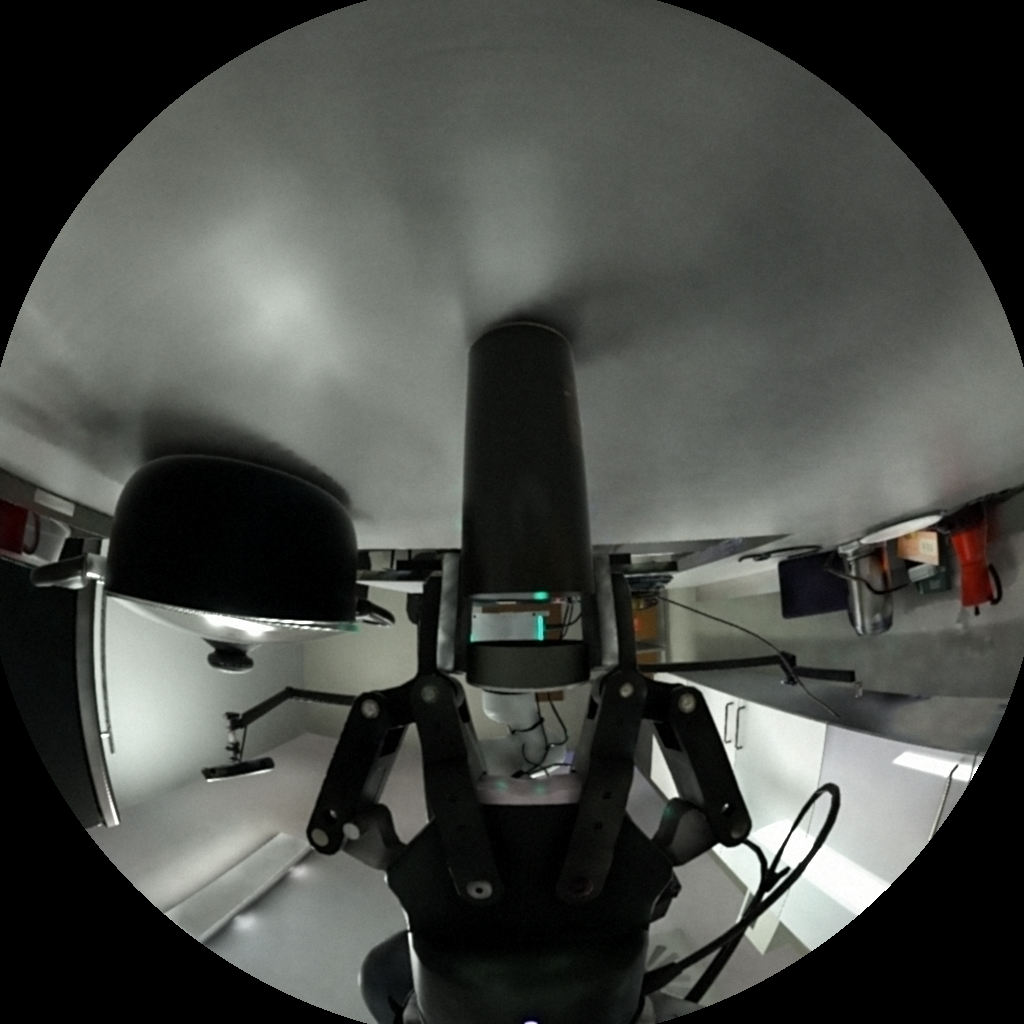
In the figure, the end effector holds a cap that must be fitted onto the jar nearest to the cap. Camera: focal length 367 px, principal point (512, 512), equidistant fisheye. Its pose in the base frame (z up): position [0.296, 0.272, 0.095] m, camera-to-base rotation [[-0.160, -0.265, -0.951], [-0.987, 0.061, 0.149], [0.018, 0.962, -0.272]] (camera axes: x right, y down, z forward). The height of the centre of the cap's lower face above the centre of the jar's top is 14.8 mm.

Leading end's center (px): (527, 642)
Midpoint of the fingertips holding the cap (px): (526, 555)
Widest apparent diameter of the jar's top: 134 px
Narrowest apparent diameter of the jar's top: 6 px
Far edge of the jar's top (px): (527, 599)
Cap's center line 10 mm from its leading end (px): (527, 672)
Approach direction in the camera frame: [-0.02, -0.96, 0.27]
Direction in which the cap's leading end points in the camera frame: [-0.01, -0.96, 0.29]
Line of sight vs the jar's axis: 87.5°
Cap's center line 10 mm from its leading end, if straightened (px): (528, 672)
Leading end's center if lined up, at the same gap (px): (529, 645)

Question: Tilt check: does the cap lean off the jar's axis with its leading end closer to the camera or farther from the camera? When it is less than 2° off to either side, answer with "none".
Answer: none

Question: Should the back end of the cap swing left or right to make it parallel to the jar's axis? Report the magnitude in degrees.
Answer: Right, 0.6°

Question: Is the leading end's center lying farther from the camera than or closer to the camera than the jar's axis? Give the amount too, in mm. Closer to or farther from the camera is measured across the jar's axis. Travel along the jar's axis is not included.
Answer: Hard to tell from this view: probably between 8.0 mm closer and 22.0 mm farther. I'd look again from closer, or from another side.

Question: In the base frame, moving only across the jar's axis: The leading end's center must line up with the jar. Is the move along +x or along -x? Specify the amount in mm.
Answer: Unclear from this view: somewhere between 0.0 mm and 11.0 mm +x. A closer look or another angle would help.

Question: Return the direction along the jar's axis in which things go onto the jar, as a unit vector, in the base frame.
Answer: [0.00, 0.00, -1.00]

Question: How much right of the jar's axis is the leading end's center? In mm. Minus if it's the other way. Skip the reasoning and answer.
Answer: -0.4

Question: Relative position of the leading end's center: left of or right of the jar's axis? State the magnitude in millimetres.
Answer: Left, 0.4 mm

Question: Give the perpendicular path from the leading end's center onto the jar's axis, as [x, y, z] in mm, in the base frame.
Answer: [9.5, -1.5, 0.0]

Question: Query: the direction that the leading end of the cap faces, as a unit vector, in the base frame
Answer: [-0.02, -0.01, -1.00]
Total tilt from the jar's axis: 1.3°
